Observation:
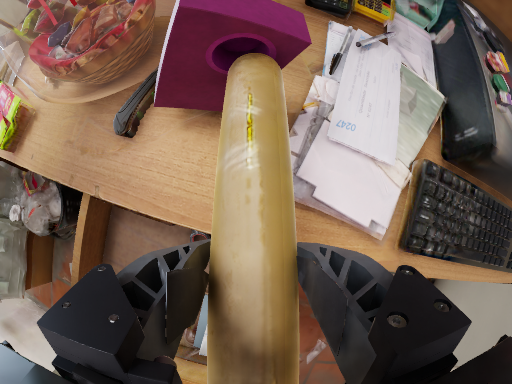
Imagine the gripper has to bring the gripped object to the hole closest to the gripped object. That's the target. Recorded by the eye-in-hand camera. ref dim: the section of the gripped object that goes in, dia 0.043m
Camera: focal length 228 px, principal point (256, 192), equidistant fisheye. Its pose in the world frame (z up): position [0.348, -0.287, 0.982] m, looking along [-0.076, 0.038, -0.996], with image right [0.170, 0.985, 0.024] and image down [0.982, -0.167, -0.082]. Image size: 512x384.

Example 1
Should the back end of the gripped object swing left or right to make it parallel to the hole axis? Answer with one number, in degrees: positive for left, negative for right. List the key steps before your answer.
Leading end at (255, 73)
50 mm back along its center line: (254, 118)
If it were straight, that would be at (260, 130)
The difference has a component of 5.3 px left
At about 1.44 px/mm, that's 5.3 / 1.44 = 3.7 mm
Its back end leans asin(3.7 / 50) = 4° that way, so its leading end points right
Answer: -4

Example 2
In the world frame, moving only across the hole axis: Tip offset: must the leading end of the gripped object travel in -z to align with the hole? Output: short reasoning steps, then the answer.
Move right ≈ -9.8 mm, along [0.09, 0.99, 0.04]
Move away from the camera ≈ -12.9 mm, along [0.00, 0.04, -1.00]
z: -9.8 × 0.04 + -12.9 × -1.0 = 12.5 mm
Answer: No

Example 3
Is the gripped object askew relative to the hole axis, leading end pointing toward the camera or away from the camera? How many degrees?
Away, 19 deg

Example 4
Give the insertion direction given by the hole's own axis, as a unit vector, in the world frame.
[-1.00, 0.09, 0.00]

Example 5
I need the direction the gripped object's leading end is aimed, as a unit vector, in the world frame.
[-0.93, 0.17, -0.32]

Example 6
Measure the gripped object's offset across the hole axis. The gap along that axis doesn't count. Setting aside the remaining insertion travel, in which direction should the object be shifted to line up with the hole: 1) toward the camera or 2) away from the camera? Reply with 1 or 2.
1

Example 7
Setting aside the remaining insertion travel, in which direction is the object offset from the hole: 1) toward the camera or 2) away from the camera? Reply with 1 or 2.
2

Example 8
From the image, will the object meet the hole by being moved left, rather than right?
Yes

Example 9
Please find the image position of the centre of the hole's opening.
(241, 56)

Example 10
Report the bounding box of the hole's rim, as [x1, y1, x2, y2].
[211, 37, 270, 72]

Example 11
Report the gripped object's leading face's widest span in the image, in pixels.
50 px

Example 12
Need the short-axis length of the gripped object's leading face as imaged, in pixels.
39 px

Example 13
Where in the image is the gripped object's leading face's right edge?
(280, 73)

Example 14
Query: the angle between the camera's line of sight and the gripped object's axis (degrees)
37 deg

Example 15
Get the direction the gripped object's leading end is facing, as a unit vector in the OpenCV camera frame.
[0.00, -0.92, 0.40]

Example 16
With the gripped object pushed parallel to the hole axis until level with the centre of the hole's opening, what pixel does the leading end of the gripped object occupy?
(254, 64)

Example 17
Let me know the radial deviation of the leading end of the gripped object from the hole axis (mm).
16.2 mm
